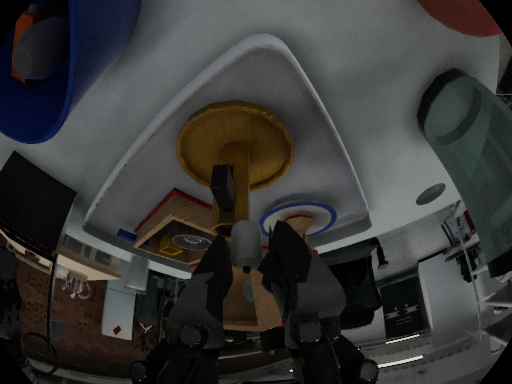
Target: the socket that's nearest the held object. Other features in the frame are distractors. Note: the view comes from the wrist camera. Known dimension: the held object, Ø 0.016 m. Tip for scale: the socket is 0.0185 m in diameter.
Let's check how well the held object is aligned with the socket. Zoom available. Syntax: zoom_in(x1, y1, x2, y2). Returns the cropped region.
zoom_in(190, 160, 310, 280)
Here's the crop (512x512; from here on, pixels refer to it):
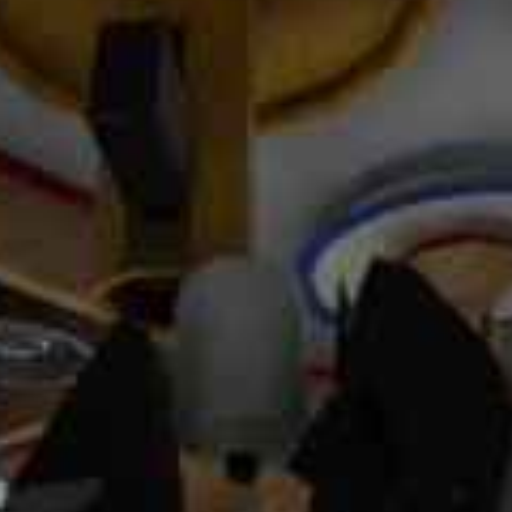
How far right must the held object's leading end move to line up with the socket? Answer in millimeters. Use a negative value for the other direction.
-9.7
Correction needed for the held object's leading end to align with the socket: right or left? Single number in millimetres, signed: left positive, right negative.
9.7
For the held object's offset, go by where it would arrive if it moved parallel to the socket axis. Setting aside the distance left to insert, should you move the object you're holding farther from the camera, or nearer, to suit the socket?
Farther
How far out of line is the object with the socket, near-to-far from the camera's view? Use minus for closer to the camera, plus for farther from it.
-11.4 mm
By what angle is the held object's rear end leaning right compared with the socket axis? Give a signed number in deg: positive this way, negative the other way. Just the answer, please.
-1
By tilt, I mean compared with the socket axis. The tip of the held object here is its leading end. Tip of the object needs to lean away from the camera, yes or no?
No
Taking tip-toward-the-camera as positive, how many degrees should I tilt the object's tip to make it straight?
5 degrees
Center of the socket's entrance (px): (171, 306)
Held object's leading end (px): (243, 284)
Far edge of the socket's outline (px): (173, 333)
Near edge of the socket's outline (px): (170, 276)
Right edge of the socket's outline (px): (239, 308)
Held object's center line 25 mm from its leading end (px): (241, 464)
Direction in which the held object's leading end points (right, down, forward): [-0.02, -0.76, 0.65]
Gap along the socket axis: 1.6 mm
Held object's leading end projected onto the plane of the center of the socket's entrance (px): (243, 273)
